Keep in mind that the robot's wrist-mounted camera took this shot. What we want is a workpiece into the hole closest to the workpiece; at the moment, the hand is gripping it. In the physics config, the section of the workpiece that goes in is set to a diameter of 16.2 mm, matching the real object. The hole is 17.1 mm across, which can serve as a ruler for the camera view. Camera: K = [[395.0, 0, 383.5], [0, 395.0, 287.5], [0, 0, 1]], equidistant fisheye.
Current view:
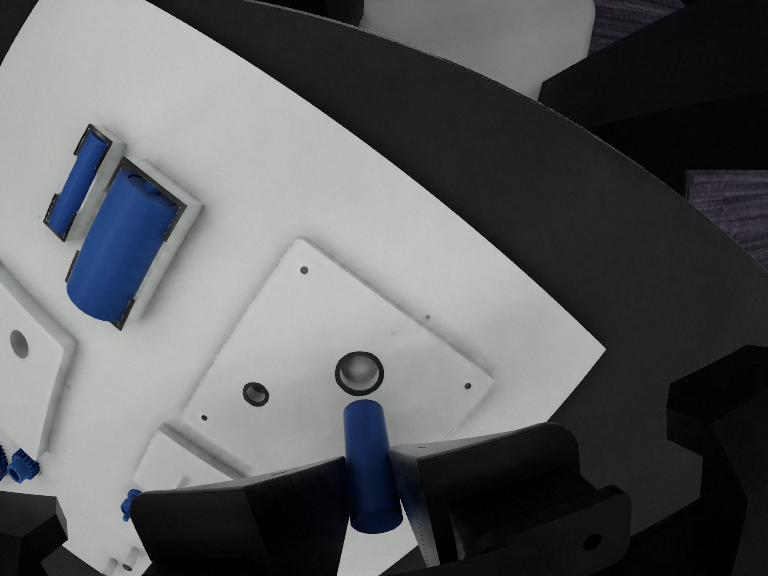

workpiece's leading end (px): [363, 413]
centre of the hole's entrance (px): [359, 373]
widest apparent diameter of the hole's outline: 39 px
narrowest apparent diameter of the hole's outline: 35 px
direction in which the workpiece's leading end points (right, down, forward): [-0.12, -0.45, 0.89]
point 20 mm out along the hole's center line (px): [359, 395]
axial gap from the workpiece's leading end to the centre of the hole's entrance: 24.1 mm
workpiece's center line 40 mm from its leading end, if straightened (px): [365, 478]
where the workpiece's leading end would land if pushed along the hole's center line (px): [362, 385]

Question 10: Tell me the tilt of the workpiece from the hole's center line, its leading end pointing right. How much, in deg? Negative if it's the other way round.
-3

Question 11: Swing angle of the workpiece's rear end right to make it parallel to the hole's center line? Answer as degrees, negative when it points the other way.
-3

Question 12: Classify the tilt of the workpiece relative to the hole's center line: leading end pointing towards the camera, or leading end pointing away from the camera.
towards

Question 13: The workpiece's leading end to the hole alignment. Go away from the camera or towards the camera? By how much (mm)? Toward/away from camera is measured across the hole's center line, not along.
towards, 6.1 mm
